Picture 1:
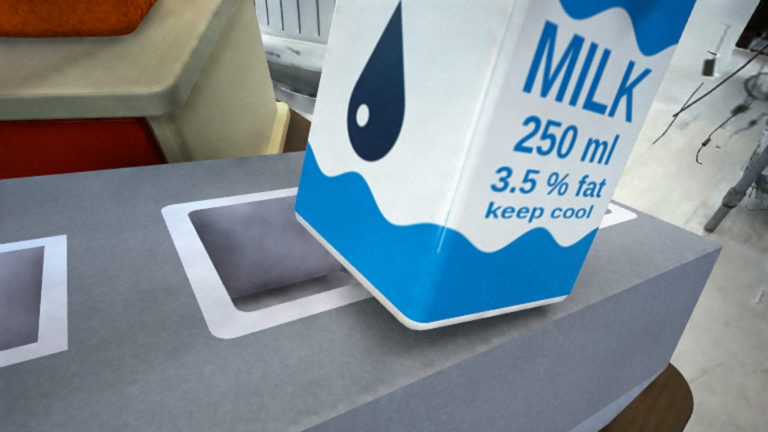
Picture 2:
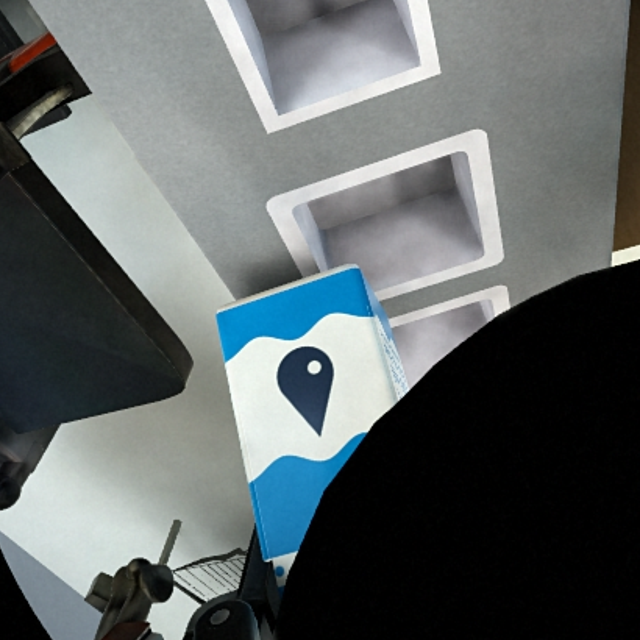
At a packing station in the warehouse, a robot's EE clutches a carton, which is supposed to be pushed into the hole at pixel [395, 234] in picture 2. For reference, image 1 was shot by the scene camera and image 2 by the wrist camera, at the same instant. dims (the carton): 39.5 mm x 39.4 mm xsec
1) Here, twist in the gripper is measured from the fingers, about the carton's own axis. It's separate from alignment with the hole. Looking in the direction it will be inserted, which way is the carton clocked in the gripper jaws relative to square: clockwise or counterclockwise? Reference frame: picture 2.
Counterclockwise

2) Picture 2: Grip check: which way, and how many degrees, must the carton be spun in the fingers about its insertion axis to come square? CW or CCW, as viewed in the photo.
CW 2°

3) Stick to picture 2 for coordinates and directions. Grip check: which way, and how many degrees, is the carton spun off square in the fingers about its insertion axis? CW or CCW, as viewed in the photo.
CCW 2°

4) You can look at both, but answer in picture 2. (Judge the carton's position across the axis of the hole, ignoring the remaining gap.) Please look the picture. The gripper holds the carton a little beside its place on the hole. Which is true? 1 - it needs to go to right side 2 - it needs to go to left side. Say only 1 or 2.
1

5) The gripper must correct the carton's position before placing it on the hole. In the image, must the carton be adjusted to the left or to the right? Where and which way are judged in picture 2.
To the right

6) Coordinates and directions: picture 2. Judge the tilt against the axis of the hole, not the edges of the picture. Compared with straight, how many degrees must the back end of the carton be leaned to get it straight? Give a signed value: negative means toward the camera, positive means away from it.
-11°

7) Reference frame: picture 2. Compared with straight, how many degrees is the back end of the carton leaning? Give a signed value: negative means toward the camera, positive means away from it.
+11°

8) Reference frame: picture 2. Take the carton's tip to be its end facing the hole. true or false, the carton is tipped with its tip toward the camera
true

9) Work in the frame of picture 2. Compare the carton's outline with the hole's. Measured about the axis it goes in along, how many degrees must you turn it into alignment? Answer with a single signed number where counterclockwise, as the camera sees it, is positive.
-2 degrees

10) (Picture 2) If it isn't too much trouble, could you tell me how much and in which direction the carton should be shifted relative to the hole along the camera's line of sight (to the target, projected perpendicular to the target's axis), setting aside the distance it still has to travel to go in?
13 mm toward the camera

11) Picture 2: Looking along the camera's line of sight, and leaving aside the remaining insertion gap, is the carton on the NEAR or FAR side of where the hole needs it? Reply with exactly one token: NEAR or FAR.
FAR

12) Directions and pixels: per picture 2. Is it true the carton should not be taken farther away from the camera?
Yes
